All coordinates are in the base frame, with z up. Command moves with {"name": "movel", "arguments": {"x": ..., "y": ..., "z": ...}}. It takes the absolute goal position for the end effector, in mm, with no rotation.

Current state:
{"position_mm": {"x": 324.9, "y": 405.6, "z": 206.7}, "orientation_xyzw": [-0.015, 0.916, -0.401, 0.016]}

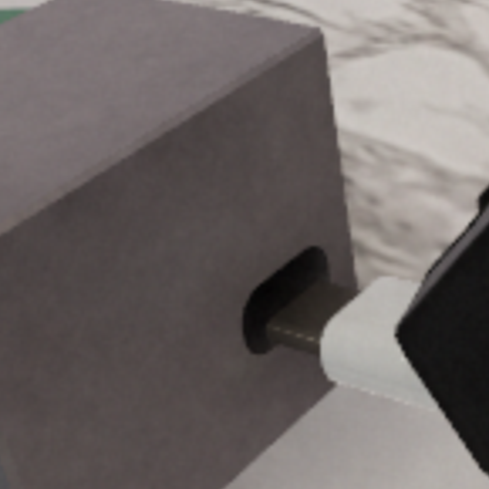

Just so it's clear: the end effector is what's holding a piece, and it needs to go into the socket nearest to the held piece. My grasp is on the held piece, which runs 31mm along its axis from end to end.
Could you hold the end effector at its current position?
{"name": "movel", "arguments": {"x": 324.9, "y": 405.6, "z": 206.7}}

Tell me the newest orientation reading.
[-0.015, 0.916, -0.401, 0.016]
